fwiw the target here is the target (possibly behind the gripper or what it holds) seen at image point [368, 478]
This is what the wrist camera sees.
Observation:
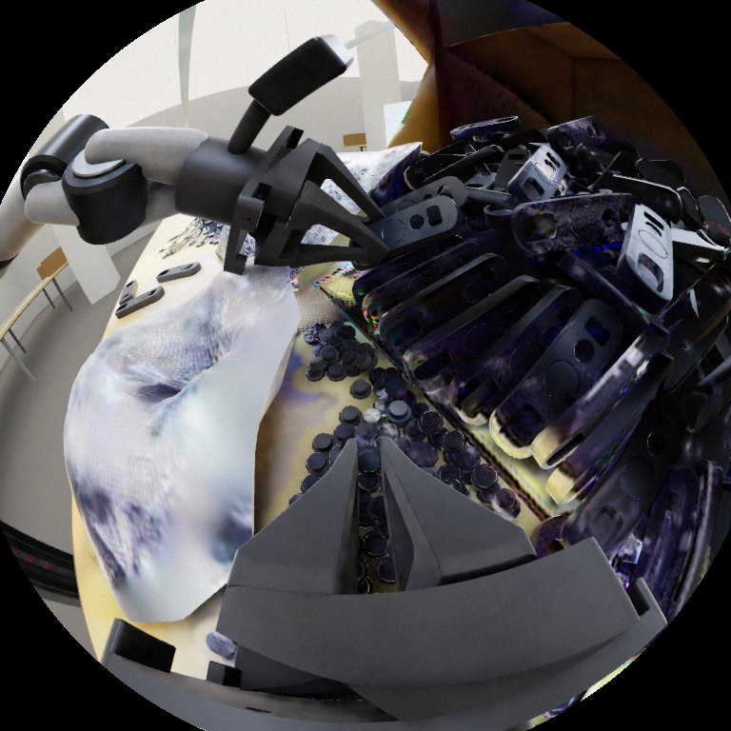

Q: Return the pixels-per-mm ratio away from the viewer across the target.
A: 2.0
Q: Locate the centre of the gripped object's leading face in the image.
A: (368, 459)
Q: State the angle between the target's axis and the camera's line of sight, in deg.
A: 20°
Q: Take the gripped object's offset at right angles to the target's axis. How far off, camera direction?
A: 6 mm too far from the camera.
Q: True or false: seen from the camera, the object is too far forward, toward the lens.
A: False
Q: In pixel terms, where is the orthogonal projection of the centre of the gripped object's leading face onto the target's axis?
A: (366, 473)
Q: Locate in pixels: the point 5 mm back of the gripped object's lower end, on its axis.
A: (369, 461)
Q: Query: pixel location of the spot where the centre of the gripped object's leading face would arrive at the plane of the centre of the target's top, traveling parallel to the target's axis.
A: (369, 464)
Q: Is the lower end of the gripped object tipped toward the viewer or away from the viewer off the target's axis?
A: away
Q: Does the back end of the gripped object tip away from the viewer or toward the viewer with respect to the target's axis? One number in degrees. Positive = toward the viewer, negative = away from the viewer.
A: 37
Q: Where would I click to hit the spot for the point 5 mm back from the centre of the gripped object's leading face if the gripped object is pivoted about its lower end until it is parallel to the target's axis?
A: (367, 454)
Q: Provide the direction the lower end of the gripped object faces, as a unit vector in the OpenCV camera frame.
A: [-0.03, 0.12, 0.99]
